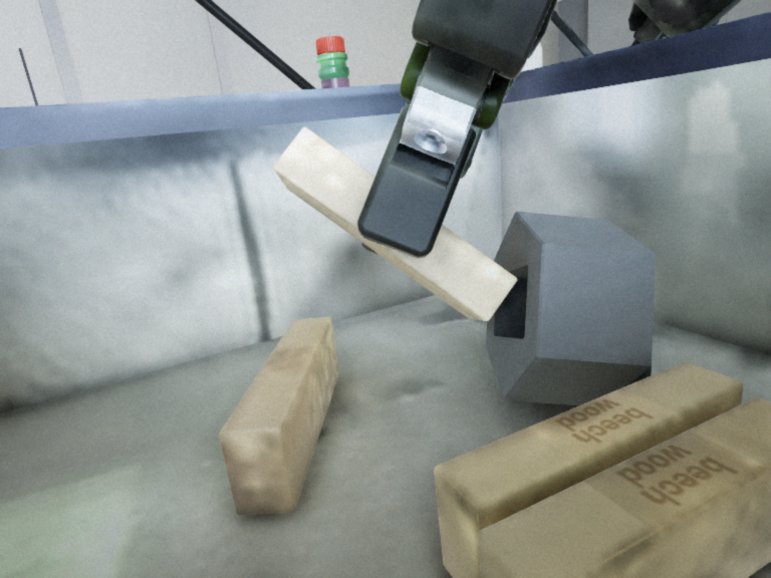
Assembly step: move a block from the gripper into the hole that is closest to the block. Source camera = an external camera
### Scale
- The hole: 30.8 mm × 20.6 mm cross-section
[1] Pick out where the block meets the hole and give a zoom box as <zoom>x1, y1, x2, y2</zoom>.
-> <zoom>220, 90, 580, 450</zoom>
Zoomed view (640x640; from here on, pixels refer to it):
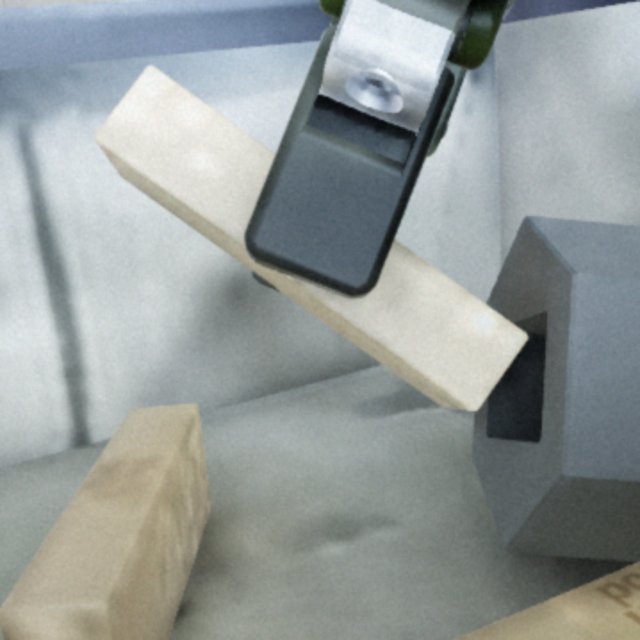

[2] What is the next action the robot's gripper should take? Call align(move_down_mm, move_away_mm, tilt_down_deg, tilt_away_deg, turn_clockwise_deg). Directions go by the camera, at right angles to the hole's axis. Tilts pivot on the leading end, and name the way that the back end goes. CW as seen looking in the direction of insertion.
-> align(0.4, 0.3, 31, -2, -2)

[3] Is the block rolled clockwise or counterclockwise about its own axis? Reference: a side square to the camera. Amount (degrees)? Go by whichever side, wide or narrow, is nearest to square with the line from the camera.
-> counterclockwise, 10 degrees
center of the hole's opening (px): (513, 380)
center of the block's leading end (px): (484, 375)
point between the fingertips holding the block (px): (300, 288)
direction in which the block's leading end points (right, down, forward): [0.81, 0.59, 0.00]
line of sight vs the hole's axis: 73 degrees
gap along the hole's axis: 5.3 mm
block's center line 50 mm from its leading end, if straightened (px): (193, 351)
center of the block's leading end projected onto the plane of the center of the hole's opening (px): (514, 378)
